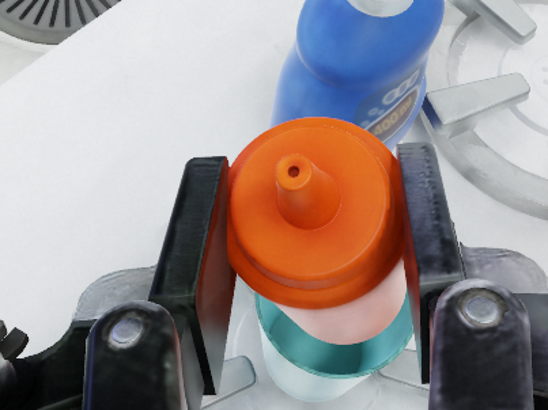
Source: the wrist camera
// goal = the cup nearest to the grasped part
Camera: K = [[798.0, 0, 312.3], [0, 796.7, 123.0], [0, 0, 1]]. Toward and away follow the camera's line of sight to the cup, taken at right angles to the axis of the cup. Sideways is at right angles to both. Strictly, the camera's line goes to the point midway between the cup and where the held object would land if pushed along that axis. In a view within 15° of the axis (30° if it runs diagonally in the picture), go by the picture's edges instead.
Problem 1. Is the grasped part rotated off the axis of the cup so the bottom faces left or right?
right
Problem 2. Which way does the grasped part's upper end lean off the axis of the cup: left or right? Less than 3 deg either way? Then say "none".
left
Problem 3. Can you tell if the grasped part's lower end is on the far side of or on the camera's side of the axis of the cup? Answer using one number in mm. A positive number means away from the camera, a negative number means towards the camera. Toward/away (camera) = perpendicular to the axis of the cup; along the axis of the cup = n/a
0
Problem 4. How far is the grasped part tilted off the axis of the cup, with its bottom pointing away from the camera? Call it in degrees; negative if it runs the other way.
14
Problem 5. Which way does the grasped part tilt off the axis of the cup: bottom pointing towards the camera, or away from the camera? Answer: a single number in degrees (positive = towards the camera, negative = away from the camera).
-14
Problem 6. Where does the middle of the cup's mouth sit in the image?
[338, 293]
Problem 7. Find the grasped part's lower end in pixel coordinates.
[343, 279]
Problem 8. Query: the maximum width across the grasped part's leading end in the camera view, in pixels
127 px
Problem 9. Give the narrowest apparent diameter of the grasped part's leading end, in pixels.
125 px
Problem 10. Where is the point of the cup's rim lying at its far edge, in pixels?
[365, 226]
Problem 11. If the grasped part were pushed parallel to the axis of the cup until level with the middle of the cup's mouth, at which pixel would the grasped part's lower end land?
[337, 294]
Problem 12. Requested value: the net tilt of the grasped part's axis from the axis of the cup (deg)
15 deg
